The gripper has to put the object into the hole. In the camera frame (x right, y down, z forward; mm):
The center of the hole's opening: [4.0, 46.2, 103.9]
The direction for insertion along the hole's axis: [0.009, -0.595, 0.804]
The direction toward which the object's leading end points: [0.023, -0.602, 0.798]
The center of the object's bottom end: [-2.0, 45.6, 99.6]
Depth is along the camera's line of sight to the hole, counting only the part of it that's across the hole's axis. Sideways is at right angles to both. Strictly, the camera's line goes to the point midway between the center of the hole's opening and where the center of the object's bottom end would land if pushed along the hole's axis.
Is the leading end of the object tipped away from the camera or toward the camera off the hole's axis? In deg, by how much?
0 deg
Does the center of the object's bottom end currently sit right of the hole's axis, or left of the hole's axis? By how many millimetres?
5.9 mm left
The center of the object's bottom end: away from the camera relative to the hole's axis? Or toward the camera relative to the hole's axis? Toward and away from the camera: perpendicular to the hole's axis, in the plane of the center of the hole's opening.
Toward
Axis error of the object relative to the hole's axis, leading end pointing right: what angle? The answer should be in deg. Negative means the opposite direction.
+1
